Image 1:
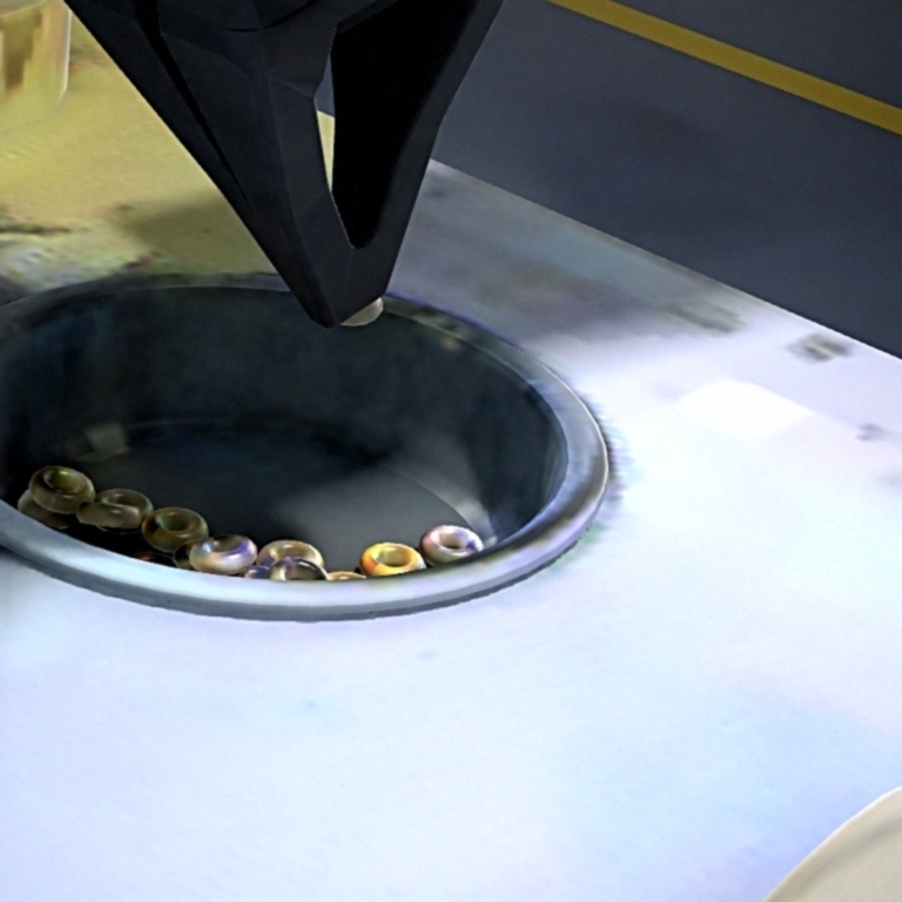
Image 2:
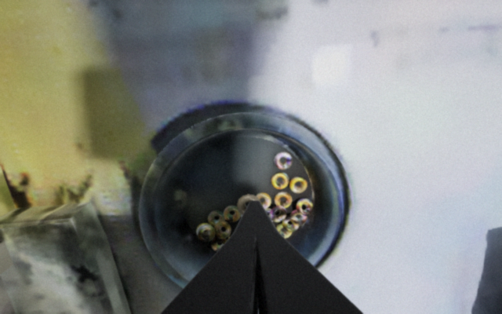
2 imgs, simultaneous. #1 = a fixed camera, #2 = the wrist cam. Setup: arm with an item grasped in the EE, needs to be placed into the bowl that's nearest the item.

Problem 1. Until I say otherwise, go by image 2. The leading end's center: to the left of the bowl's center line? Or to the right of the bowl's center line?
Right

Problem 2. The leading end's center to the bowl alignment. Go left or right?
Left

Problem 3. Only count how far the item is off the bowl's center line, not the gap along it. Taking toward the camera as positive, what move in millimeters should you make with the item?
-18.4 mm

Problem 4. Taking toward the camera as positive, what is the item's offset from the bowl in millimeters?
18.4 mm

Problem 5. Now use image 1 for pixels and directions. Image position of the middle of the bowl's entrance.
[258, 419]

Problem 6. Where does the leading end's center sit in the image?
[348, 313]

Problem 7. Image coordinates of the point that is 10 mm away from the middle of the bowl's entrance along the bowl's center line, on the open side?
[263, 365]

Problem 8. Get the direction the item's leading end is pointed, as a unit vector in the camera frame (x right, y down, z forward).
[-0.08, 0.87, 0.48]

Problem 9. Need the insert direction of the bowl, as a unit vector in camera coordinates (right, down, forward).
[-0.11, 0.88, 0.46]

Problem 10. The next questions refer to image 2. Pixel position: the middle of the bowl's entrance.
[247, 221]

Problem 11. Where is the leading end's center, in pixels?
[249, 203]

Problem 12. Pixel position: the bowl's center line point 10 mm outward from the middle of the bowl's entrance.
[248, 232]

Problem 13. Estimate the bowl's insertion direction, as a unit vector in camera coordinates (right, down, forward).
[-0.03, -0.28, 0.96]

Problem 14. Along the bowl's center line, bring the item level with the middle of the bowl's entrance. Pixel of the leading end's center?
[248, 190]

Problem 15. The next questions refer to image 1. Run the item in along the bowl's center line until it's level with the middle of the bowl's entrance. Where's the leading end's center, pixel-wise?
[339, 392]
